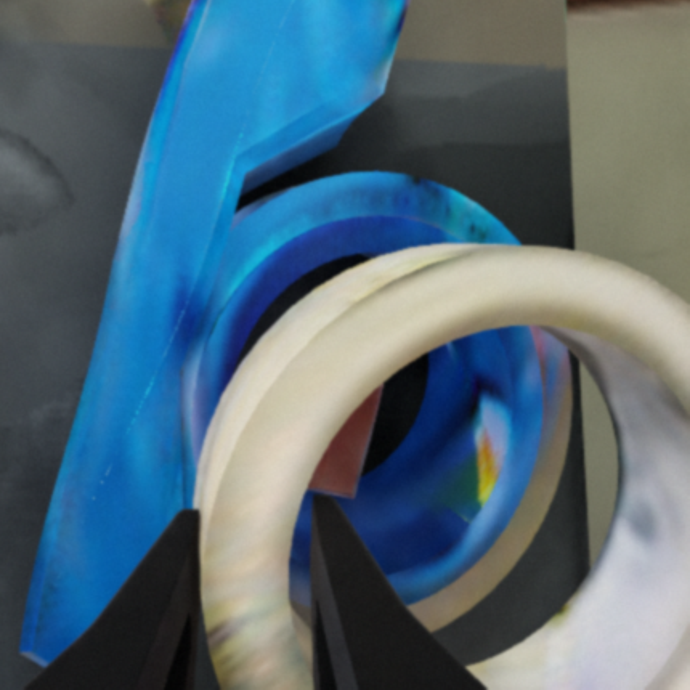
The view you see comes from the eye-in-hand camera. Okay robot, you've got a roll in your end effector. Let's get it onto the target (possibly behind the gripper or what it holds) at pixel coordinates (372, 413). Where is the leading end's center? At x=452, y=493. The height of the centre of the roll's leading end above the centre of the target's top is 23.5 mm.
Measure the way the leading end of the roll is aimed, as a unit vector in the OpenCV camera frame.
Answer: [-0.24, -0.09, 0.97]
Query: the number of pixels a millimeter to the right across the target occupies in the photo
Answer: 4.3
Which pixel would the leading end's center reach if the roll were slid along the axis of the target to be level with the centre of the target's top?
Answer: x=410, y=461
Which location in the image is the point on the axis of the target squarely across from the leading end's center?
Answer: x=407, y=436
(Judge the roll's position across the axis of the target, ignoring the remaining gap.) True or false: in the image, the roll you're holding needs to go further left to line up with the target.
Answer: True
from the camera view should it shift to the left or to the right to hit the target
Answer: to the left
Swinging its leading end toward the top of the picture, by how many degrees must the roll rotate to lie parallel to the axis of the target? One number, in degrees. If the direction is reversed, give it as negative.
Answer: -5.2
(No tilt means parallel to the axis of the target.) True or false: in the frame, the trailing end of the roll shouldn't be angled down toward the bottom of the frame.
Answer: True
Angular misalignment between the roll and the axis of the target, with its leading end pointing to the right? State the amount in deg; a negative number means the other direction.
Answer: -5.3
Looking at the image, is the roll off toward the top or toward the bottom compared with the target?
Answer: It's off toward the bottom of the image.
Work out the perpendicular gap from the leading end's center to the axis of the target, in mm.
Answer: 14.2 mm
